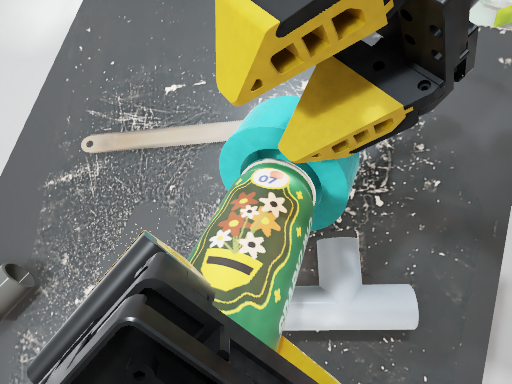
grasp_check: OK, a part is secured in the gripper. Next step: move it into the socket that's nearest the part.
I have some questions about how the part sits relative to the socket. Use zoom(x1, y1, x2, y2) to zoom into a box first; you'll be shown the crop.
zoom(90, 80, 370, 360)
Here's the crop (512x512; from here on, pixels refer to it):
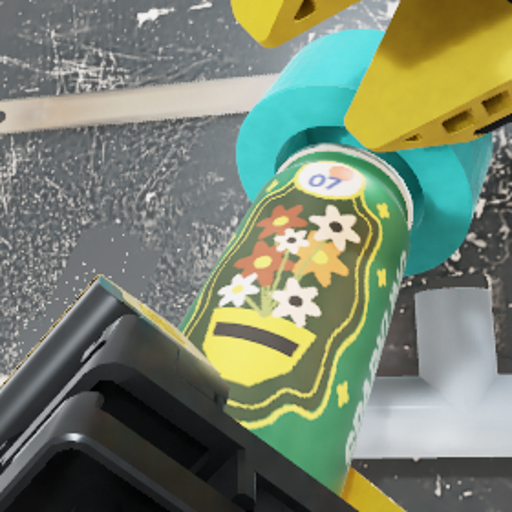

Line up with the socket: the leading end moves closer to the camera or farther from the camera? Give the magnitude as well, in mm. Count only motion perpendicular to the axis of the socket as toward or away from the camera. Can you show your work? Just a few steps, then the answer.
Leading end at (342, 203), socket at (346, 191)
Gap along the axis ≈ 9.7 mm
Pushed straight in, it lands at (350, 186)
Its miss has a component of 6.0 px closer to the camera
Scale that way ≈ 1.86 px/mm
Offset = 6.0 / 1.86 = 3.2 mm
Final answer: farther, 3.2 mm

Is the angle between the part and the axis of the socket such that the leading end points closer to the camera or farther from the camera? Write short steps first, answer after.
If it were straight, the part would be seen about 47° from end-on
It's seen about 41° from end-on
Its back end leans 47 - 41 = 6° closer to the camera, so its leading end points farther from the camera
Final answer: farther

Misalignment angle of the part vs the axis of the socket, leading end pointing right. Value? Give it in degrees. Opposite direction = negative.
-3
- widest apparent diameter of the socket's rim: 159 px
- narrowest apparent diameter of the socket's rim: 111 px
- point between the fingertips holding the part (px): (240, 416)
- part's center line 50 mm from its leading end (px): (300, 299)
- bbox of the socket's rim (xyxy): [275, 125, 424, 249]
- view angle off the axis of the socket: 46°
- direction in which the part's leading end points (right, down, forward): [0.30, -0.60, 0.74]
